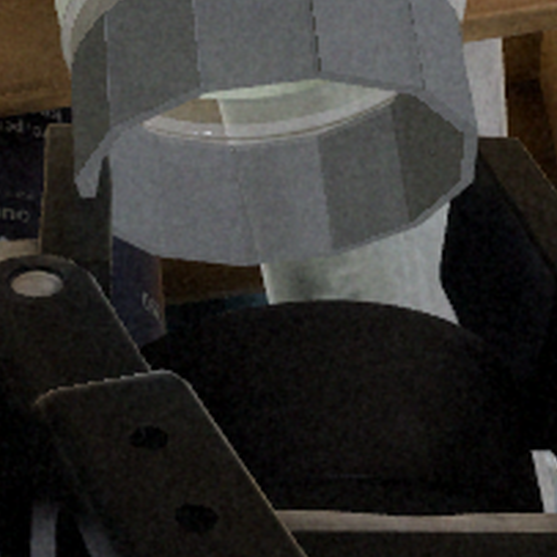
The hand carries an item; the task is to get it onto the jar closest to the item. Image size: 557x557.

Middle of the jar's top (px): (278, 180)
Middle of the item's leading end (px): (297, 422)
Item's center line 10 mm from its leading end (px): (307, 504)
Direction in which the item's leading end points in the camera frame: [-0.02, -0.76, 0.65]
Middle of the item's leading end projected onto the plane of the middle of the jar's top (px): (279, 260)
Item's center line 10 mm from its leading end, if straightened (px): (307, 511)

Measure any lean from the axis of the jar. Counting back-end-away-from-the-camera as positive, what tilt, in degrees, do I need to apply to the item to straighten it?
11.8 degrees

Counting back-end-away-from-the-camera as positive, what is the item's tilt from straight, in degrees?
-11.8 degrees

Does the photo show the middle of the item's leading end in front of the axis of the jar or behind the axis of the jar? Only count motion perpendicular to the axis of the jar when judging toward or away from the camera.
Behind

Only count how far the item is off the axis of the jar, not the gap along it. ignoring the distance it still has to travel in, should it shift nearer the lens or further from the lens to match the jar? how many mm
nearer the lens, 20.3 mm
